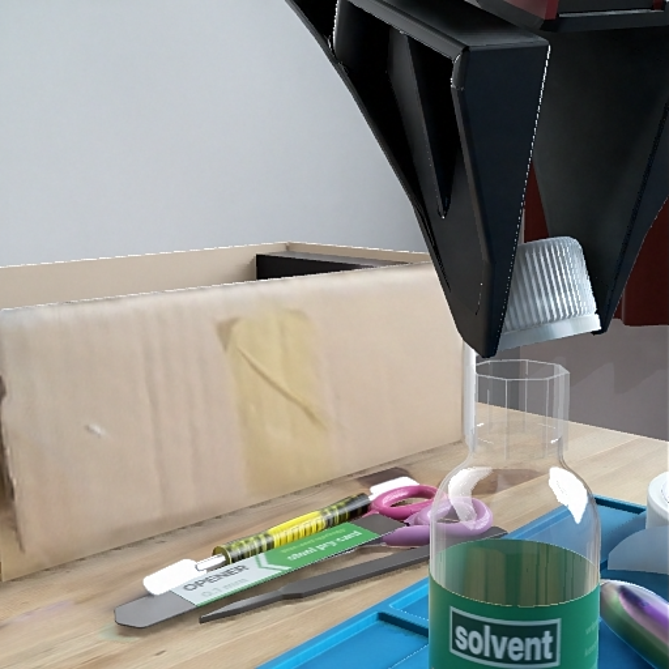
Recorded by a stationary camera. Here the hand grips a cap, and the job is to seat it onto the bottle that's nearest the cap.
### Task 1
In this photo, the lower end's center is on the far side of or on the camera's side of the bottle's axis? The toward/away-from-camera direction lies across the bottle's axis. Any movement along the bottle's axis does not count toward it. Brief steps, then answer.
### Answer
Lower end at (537,342), bottle at (517,369)
Gap along the axis ≈ 7.8 mm
Pushed straight on, it lands at (536,373)
Its miss has a component of 3.0 px towards the camera
Scale that way ≈ 0.82 px/mm
Offset = 3.0 / 0.82 = 3.7 mm
So: camera's side

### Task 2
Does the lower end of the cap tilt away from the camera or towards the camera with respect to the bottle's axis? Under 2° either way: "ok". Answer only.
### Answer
towards

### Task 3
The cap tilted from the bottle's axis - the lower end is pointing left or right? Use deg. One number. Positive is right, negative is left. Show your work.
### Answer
Lower end at (537,342)
20 mm back along its center line: (519,265)
If it were straight, that would be at (539,263)
The difference has a component of 19.2 px left
At about 4.05 px/mm, that's 19.2 / 4.05 = 4.7 mm
Its top leans asin(4.7 / 20) = 14° that way, so its lower end points right
So: +14

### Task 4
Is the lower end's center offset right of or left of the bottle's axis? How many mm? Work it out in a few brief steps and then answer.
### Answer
Lower end at (537,342), bottle at (517,369)
Gap along the axis ≈ 7.8 mm
Pushed straight on, it lands at (536,373)
Its miss has a component of 19.7 px right
Scale that way ≈ 3.98 px/mm
Offset = 19.7 / 3.98 = 4.9 mm
So: right, 4.9 mm
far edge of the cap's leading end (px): (539,342)
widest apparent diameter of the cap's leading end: 128 px
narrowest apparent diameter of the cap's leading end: 2 px
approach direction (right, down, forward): [0.01, 0.98, 0.18]
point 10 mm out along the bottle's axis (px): (517,331)
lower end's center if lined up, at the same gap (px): (517,339)
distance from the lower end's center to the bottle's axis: 6.1 mm
